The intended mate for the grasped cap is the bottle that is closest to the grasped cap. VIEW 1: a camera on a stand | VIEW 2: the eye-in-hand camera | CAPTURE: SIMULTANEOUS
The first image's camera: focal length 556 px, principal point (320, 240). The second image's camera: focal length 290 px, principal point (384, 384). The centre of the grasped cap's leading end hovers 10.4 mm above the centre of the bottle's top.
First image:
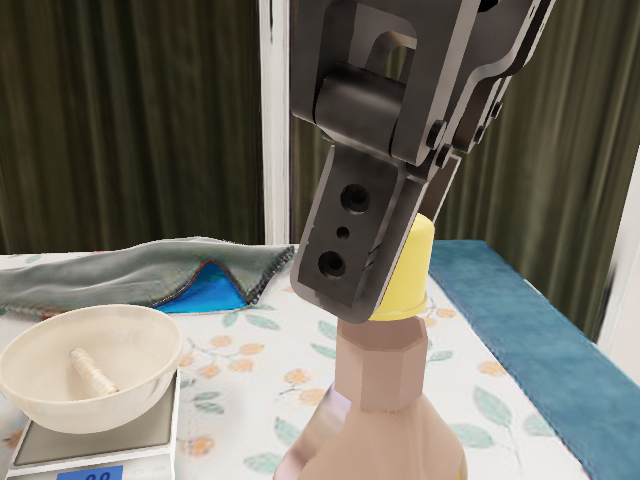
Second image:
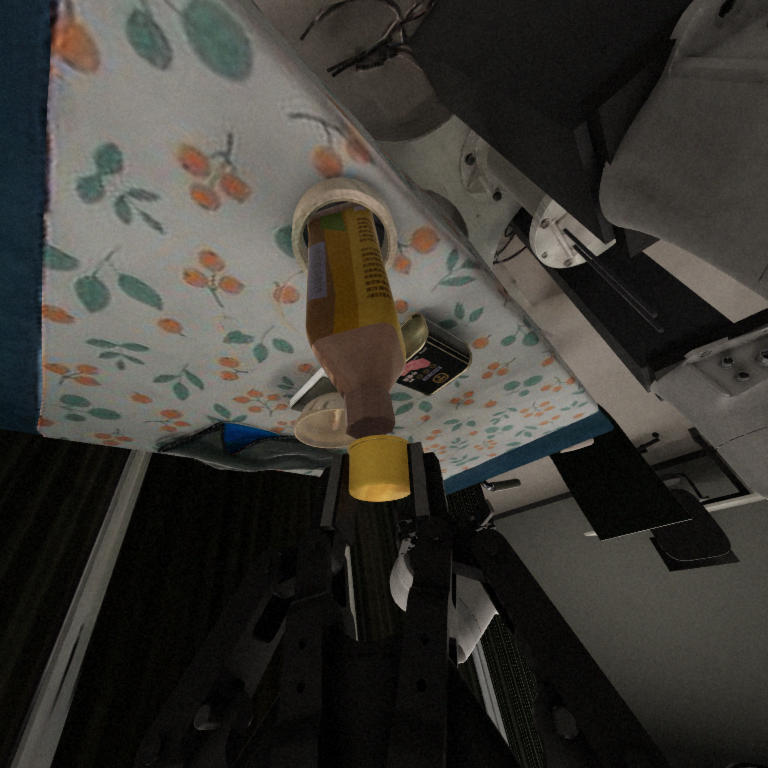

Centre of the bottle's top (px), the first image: (381, 326)
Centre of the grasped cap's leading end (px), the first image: (366, 293)
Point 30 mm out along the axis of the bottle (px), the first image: (388, 226)
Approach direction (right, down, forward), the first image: [-0.02, 0.92, 0.38]
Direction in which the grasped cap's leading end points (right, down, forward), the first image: [-0.09, 0.95, 0.31]
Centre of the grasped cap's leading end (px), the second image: (379, 449)
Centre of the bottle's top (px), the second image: (370, 428)
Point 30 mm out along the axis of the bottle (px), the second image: (378, 486)
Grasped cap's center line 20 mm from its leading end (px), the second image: (381, 488)
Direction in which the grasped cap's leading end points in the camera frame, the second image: [-0.04, -0.80, 0.60]
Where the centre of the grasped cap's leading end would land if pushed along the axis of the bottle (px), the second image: (377, 431)
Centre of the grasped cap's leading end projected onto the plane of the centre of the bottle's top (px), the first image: (364, 326)
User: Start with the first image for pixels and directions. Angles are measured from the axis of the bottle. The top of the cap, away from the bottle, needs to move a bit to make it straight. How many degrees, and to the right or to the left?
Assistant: 3.1° to the left
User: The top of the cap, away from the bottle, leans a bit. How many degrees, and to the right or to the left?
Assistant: 3.1° to the right
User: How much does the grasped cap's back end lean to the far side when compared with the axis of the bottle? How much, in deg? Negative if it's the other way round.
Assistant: +4.7
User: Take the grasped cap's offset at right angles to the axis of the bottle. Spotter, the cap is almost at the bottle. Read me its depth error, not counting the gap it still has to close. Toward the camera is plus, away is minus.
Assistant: +0.9 mm
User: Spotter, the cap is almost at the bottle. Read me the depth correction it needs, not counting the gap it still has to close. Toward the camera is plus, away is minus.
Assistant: -0.9 mm
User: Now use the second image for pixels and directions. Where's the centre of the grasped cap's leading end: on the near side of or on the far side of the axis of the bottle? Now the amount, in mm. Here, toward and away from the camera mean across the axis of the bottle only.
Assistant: Far side, 3.6 mm
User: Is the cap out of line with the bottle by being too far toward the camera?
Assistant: No
